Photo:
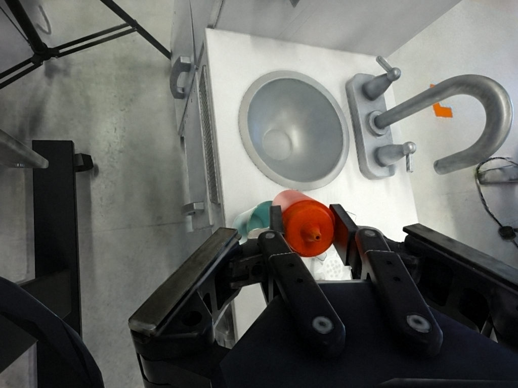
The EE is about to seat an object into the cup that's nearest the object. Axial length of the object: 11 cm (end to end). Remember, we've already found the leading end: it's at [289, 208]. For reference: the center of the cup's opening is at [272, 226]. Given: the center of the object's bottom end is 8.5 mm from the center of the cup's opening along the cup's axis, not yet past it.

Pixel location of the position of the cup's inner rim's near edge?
[249, 230]

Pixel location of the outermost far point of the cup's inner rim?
[294, 222]

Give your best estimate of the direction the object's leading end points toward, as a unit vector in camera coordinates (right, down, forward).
[-0.01, -0.10, 1.00]

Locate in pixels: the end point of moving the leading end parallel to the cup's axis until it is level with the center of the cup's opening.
[285, 209]

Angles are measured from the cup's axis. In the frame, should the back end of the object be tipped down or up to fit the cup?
up

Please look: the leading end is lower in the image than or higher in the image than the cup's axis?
higher

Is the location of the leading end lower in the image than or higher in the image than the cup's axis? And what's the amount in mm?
13.6 mm higher

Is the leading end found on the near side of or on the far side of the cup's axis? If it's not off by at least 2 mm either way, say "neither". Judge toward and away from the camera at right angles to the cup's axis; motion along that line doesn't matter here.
far side

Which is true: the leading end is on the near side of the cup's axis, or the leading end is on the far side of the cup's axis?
far side

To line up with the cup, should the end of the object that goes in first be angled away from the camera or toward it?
toward
